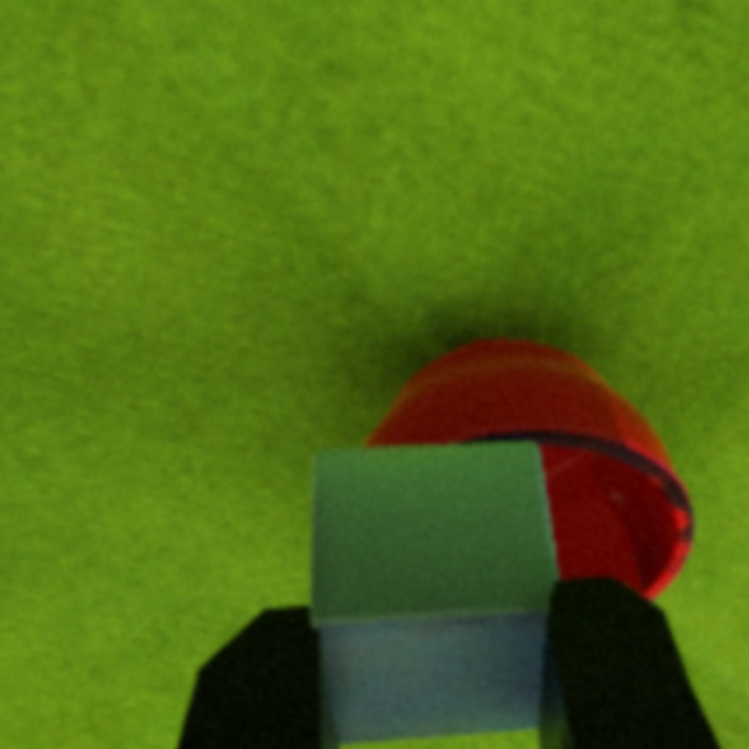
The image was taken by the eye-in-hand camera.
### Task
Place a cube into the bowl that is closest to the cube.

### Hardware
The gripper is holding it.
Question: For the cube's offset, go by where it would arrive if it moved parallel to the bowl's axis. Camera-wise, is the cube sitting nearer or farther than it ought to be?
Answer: nearer
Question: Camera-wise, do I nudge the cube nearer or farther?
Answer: farther
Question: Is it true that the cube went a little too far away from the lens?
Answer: No
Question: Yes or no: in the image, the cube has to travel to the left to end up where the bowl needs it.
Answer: No
